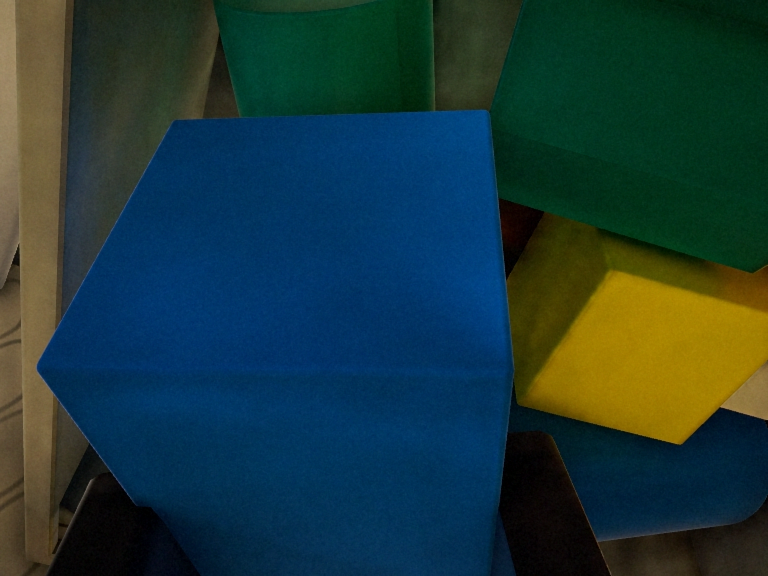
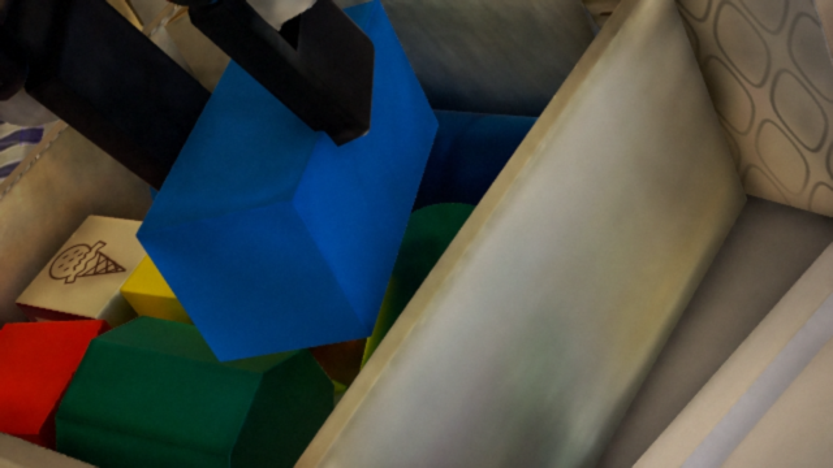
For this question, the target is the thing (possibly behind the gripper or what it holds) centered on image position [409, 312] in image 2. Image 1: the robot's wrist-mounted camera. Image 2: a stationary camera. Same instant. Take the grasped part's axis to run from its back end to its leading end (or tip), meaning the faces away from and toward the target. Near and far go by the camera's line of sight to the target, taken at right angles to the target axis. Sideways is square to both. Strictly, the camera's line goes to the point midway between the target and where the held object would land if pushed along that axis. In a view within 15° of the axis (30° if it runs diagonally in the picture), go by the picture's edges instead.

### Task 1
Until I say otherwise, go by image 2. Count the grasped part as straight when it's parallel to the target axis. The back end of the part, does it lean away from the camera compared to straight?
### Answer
Yes

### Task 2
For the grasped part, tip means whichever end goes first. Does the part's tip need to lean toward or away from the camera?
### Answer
It needs to lean away from the camera.

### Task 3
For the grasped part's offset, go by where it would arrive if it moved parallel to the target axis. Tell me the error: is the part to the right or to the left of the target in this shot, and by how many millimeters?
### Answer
To the left, 4 millimeters

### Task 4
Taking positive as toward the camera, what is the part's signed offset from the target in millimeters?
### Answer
-4 mm

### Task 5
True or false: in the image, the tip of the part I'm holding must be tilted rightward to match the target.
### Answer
True
